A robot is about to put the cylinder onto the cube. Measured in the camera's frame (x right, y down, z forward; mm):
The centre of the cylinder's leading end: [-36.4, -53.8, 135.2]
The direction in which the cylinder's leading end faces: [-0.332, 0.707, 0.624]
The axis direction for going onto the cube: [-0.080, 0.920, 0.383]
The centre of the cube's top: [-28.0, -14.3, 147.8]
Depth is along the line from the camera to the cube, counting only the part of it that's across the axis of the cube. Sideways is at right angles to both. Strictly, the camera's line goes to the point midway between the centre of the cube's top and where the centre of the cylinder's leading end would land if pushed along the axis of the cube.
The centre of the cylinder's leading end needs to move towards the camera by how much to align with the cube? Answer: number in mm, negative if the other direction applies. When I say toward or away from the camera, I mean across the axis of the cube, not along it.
5.9

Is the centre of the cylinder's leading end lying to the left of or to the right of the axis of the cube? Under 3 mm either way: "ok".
left

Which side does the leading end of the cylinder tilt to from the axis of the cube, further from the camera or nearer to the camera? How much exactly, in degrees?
further, 21.0°

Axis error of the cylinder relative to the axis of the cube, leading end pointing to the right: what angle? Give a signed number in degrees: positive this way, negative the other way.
-11.0
